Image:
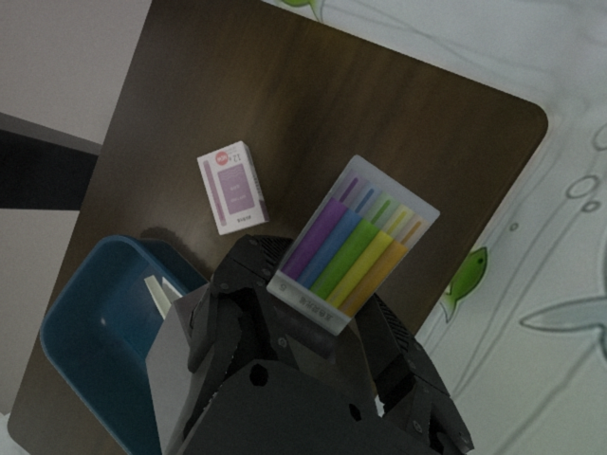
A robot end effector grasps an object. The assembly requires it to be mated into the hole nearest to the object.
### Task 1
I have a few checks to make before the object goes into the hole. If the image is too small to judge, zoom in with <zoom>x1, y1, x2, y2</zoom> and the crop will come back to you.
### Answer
<zoom>110, 105, 460, 455</zoom>
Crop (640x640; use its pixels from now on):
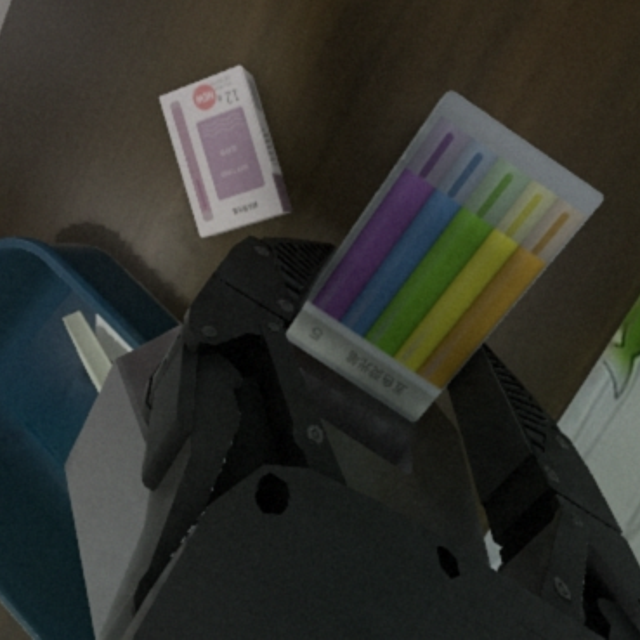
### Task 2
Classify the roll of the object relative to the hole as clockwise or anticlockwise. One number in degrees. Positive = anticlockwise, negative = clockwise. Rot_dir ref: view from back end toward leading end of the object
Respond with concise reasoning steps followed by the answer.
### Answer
Across its leading end, its midline runs from (284, 329) to (412, 414)
Matched to the hole, that would run from (287, 325) to (413, 420)
So it's rolled about 7° anticlockwise
=> 7
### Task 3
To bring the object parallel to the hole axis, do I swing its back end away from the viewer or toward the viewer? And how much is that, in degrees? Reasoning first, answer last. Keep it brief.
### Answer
If it were straight, the object would be seen about 62° from end-on
It's seen about 59° from end-on
Its back end leans 62 - 59 = 3° toward the viewer, so its leading end points away from the viewer
=> 3° away
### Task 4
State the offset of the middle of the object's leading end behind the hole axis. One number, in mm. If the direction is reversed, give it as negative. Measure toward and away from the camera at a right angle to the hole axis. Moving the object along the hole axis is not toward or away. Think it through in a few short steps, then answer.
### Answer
Leading end at (349, 371), hole at (327, 402)
Gap along the axis ≈ 5.5 mm
Pushed straight in, it lands at (343, 380)
Its miss has a component of 27.2 px away from the viewer
Scale that way ≈ 1.2 px/mm
Offset = 27.2 / 1.2 = 22.7 mm
=> 22.7
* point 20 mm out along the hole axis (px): (348, 365)
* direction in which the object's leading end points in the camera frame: [-0.55, 0.81, 0.19]
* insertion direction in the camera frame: [-0.48, 0.87, 0.12]
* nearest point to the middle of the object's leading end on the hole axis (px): (333, 392)
